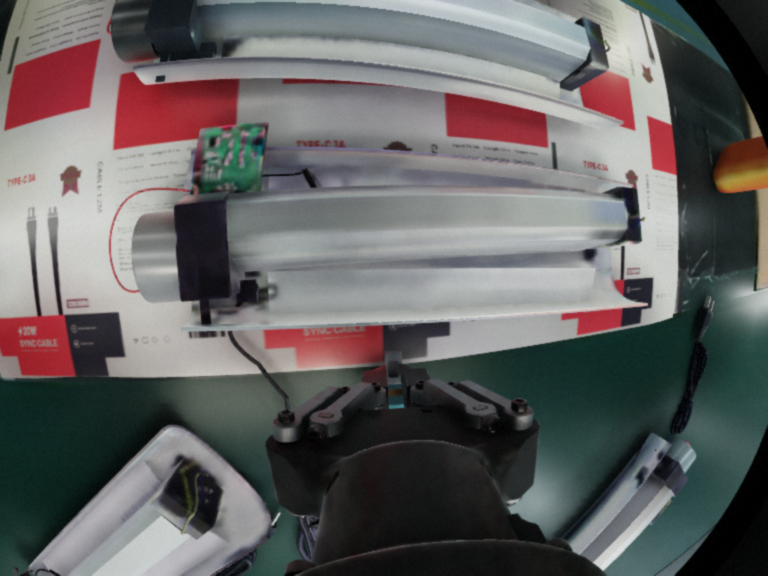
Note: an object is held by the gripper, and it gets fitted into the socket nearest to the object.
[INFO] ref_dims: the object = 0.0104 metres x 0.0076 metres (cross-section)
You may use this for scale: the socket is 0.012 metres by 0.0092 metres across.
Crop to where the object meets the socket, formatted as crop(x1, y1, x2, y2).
crop(320, 310, 420, 410)
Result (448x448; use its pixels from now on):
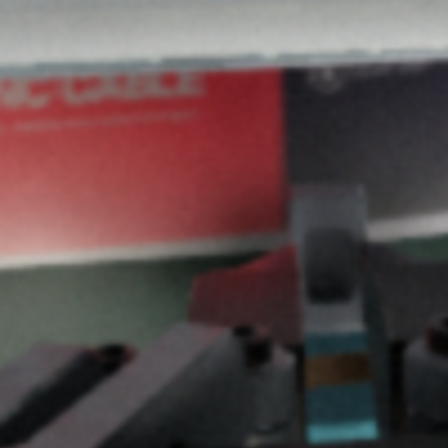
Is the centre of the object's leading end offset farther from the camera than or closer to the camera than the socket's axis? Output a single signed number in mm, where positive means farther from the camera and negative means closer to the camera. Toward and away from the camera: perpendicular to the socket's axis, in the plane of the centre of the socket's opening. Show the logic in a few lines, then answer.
Leading end at (329, 325), socket at (330, 370)
Gap along the axis ≈ 7.7 mm
Pushed straight in, it lands at (330, 375)
Its miss has a component of 5.5 px closer to the camera
Scale that way ≈ 2.89 px/mm
Offset = 5.5 / 2.89 = 1.9 mm
Final answer: -1.9
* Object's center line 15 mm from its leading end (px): (326, 222)
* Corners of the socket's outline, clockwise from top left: (283, 361), (365, 353), (379, 378), (294, 387)
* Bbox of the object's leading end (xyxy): [290, 315, 368, 335]
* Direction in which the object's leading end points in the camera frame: [0.03, 1.00, 0.07]
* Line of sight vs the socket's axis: 66°
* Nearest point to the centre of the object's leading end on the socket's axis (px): (329, 320)
